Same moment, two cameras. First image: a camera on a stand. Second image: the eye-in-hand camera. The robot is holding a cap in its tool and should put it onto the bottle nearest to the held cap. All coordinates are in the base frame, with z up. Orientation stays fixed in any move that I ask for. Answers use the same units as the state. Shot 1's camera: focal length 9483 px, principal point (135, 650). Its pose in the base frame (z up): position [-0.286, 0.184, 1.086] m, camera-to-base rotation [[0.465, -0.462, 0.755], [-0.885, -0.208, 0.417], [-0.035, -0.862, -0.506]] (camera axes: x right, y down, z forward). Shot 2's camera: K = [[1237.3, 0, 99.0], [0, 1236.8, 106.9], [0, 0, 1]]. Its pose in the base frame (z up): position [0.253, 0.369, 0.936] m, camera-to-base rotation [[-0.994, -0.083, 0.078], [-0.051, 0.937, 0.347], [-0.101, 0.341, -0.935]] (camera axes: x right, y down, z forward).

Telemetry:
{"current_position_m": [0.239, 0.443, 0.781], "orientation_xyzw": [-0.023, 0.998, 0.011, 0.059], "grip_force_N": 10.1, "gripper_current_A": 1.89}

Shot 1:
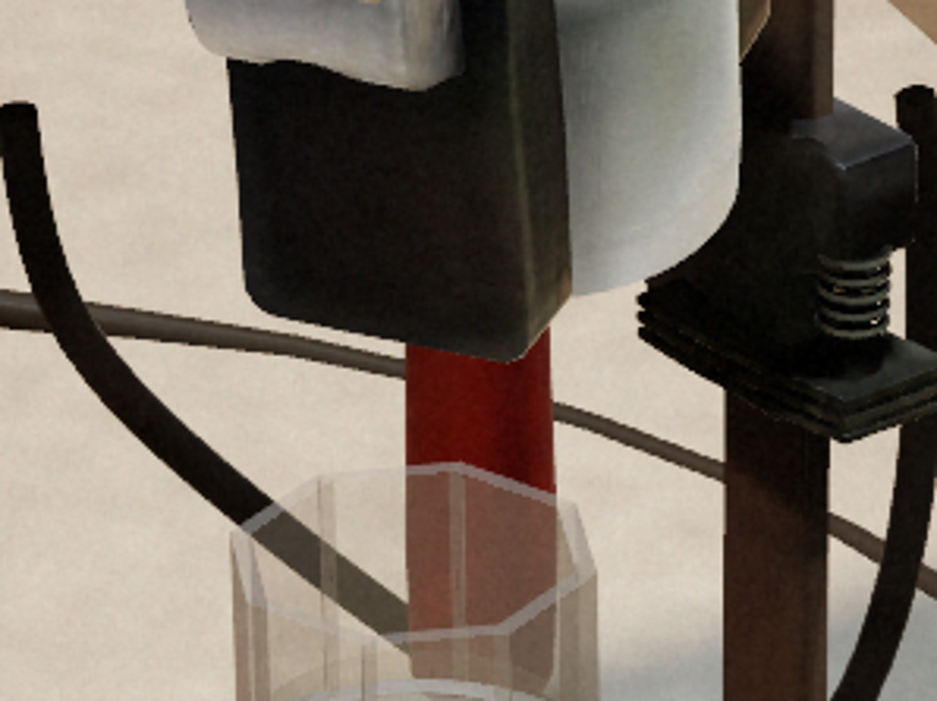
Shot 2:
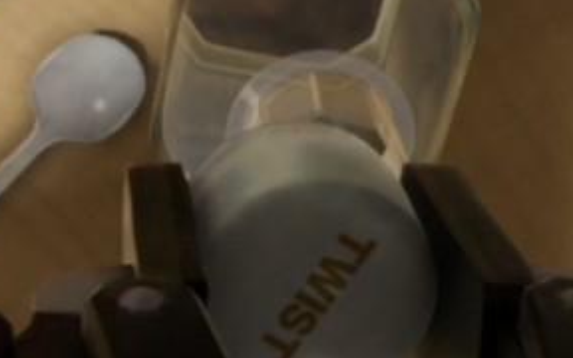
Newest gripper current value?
1.89 A

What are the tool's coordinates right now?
[0.239, 0.443, 0.781]
